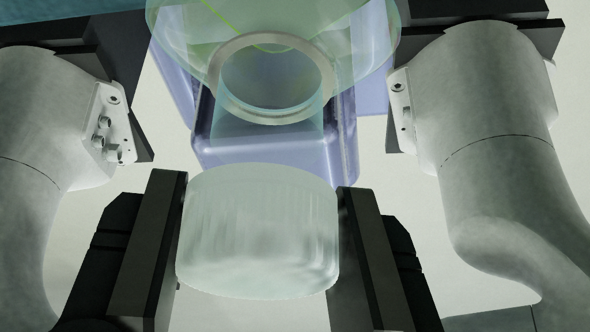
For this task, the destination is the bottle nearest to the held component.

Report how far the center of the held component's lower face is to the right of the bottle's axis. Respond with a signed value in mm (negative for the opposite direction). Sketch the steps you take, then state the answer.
Leading end at [261, 199], bottle at [270, 84]
Gap along the axis ≈ 34.2 mm
Pushed straight on, it lands at [269, 84]
Its miss has a component of 1.2 px to the left
Scale that way ≈ 3.98 px/mm
Offset = 1.2 / 3.98 = 0.3 mm
=> -0.3
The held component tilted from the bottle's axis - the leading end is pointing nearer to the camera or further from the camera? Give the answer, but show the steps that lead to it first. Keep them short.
If it were straight, the held component would be seen about 58° from end-on
It's seen about 65° from end-on
Its back end leans 65 - 58 = 7° further from the camera, so its leading end points nearer to the camera
=> nearer
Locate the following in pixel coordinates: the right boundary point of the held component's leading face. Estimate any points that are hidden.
[336, 203]
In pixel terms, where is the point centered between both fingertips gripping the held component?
[259, 231]
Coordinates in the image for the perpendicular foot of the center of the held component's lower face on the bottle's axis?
[262, 199]
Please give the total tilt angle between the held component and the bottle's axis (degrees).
7°
